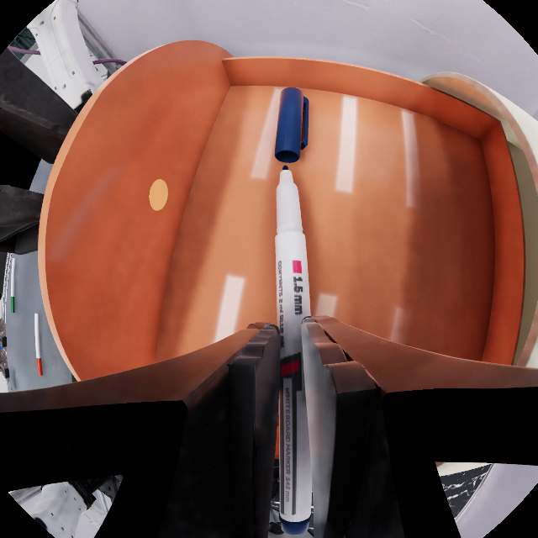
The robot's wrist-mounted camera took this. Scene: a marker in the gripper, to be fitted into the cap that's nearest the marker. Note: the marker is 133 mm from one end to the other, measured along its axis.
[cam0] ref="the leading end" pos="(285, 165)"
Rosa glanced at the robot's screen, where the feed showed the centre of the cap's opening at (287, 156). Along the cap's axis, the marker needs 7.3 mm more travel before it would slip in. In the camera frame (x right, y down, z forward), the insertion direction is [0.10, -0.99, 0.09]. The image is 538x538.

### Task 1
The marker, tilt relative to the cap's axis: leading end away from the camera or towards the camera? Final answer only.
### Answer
away

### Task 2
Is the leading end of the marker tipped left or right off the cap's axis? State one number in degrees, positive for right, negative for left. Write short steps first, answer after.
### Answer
Leading end at (285, 165)
50 mm back along its center line: (292, 289)
If it were straight, that would be at (272, 293)
The difference has a component of 18.0 px right
At about 3.06 px/mm, that's 18.0 / 3.06 = 5.9 mm
Its tail end leans asin(5.9 / 50) = 7° that way, so its leading end points left
Answer: -7

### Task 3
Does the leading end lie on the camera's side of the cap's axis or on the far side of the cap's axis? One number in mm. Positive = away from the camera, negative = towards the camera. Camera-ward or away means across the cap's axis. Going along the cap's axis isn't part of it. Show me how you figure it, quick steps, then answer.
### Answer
Leading end at (285, 165), cap at (287, 156)
Gap along the axis ≈ 7.3 mm
Pushed straight in, it lands at (286, 150)
Its miss has a component of 6.0 px towards the camera
Scale that way ≈ 1.27 px/mm
Offset = 6.0 / 1.27 = 4.7 mm
Answer: -4.7
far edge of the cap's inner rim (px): (286, 162)
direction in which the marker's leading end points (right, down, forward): [-0.01, -0.94, 0.34]
